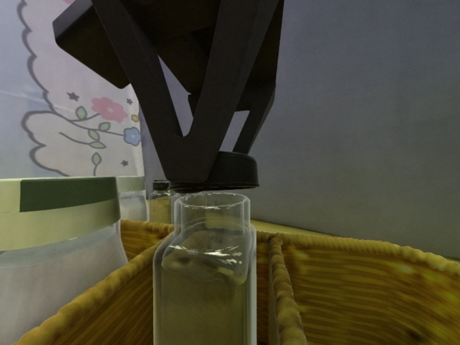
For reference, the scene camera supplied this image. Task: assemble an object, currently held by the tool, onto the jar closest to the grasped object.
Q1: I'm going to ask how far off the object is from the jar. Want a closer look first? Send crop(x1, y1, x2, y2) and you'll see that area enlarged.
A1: crop(100, 110, 280, 290)
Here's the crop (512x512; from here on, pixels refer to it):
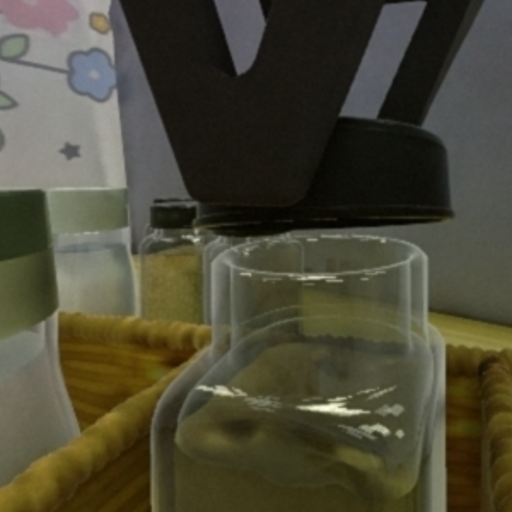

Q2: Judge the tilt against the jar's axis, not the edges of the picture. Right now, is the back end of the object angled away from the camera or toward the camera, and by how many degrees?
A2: Away from the camera, 10 degrees

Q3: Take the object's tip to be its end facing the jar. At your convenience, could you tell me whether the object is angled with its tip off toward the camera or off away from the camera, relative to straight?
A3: Toward

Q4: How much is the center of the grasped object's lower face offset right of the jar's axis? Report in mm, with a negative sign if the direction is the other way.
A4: 1.1

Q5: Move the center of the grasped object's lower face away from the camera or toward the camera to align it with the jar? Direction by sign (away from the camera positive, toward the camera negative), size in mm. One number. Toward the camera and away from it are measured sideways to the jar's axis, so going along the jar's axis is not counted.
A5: 2.5

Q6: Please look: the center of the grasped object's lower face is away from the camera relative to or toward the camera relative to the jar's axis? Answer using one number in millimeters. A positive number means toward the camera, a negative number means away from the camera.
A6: 2.5

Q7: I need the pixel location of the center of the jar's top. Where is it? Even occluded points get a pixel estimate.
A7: (323, 250)

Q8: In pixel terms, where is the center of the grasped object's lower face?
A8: (329, 225)

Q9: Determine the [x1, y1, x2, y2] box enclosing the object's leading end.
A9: [192, 217, 454, 231]

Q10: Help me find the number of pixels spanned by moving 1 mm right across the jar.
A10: 5.5

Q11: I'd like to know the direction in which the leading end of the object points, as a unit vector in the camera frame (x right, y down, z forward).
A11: [0.04, 0.99, -0.16]

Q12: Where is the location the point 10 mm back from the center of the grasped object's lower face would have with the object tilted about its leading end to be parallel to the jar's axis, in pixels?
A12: (328, 168)

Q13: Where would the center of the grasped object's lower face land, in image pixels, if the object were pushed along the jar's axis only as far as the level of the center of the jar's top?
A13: (329, 252)
